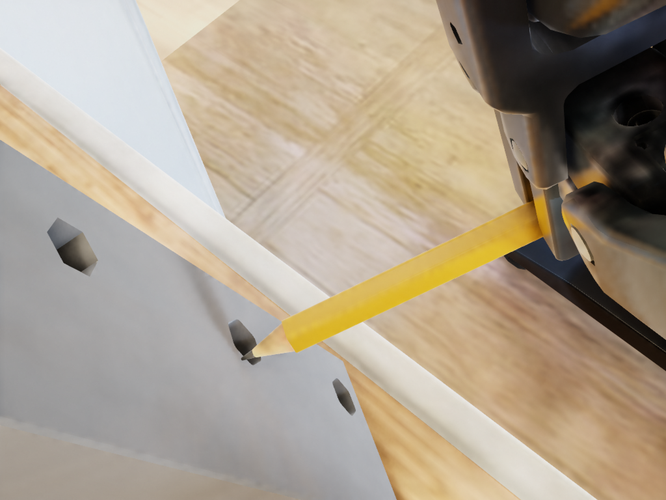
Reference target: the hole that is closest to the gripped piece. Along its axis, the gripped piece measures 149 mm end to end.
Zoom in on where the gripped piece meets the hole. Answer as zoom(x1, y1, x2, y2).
zoom(140, 270, 370, 500)
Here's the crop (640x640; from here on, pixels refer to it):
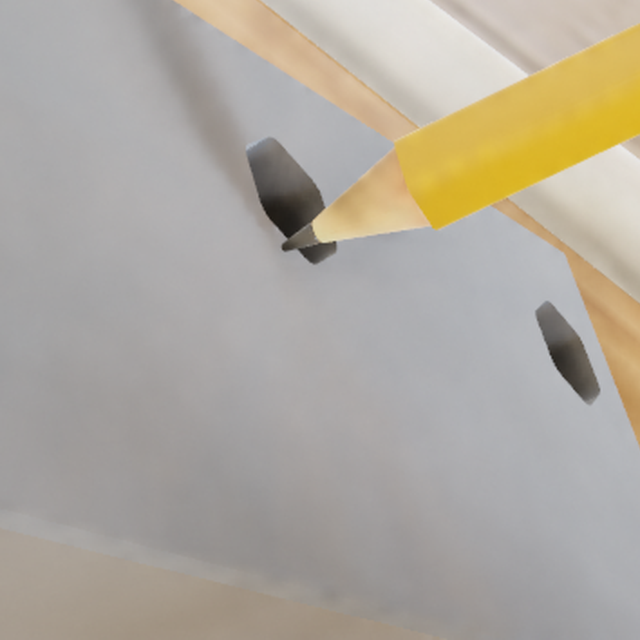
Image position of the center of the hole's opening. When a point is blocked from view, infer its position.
[292, 199]
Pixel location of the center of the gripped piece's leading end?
[282, 248]
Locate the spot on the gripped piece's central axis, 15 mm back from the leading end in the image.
[457, 164]
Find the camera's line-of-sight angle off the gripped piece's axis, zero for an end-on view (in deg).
71.3
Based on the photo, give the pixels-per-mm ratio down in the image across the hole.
12.6
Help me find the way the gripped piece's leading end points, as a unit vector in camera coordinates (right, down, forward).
[-0.89, 0.44, 0.14]
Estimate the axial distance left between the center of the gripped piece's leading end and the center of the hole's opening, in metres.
0.0003
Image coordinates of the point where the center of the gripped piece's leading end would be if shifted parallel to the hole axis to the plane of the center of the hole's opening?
[279, 250]
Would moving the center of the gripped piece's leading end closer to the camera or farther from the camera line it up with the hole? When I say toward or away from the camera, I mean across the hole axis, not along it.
Farther
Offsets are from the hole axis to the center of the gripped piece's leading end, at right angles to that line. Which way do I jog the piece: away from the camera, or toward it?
away
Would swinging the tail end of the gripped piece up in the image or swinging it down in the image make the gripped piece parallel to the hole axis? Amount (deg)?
4.9 degrees up
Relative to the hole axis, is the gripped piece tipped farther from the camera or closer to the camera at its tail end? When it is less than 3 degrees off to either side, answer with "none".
Farther
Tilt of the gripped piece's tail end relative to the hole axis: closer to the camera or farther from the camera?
Farther
